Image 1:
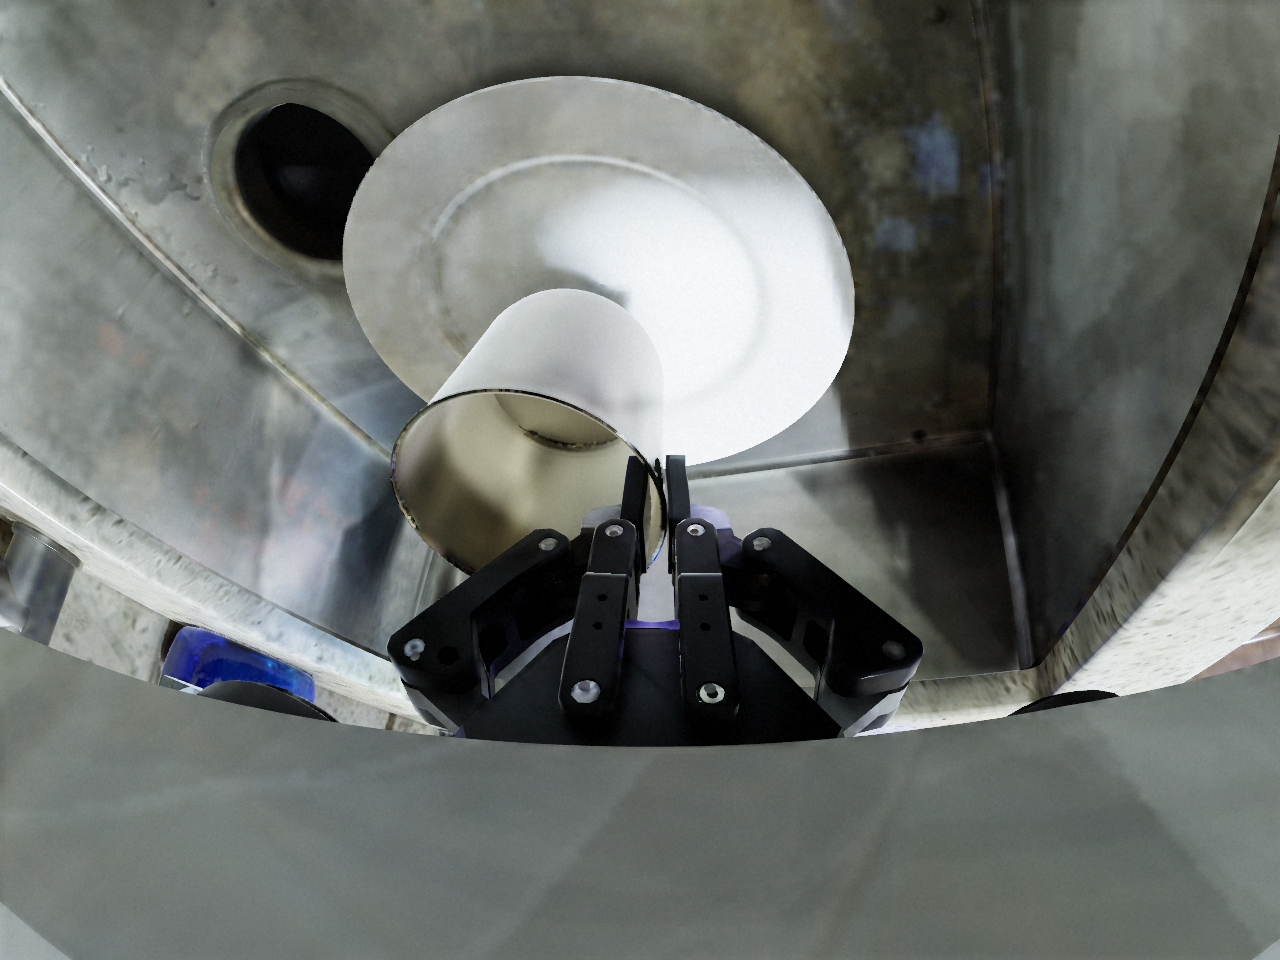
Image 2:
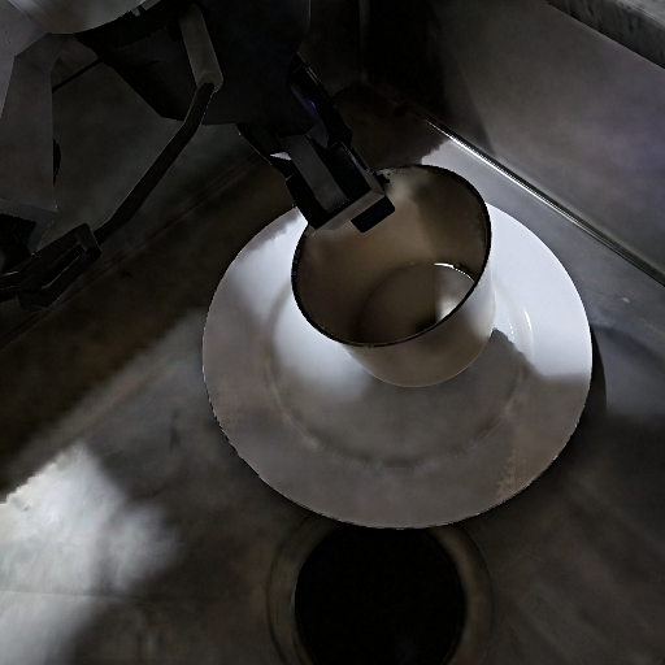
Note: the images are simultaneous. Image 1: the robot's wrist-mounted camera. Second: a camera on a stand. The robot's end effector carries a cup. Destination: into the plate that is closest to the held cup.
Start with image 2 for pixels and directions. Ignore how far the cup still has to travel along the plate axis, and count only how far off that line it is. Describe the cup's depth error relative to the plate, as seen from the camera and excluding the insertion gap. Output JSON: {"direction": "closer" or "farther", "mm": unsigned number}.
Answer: {"direction": "farther", "mm": 2.6}
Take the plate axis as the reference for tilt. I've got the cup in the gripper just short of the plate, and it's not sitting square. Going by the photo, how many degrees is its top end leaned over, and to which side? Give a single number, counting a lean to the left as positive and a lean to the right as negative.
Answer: 15.6°
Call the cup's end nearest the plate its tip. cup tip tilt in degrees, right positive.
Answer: 15.6
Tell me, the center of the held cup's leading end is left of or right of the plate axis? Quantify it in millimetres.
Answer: 13.2 mm right
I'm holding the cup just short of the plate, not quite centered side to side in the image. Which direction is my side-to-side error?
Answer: Rightward.
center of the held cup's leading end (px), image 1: [572, 372]
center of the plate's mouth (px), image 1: [582, 330]
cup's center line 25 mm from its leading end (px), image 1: [563, 406]
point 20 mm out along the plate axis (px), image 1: [573, 365]
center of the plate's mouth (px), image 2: [398, 335]
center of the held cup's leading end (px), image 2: [422, 322]
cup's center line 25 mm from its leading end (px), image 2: [411, 302]
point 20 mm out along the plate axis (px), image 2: [398, 318]
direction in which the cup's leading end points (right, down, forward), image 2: [0.33, 0.42, 0.84]
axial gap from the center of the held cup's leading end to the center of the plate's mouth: 12.6 mm
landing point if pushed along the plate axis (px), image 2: [421, 333]
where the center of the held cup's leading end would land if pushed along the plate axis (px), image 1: [577, 351]
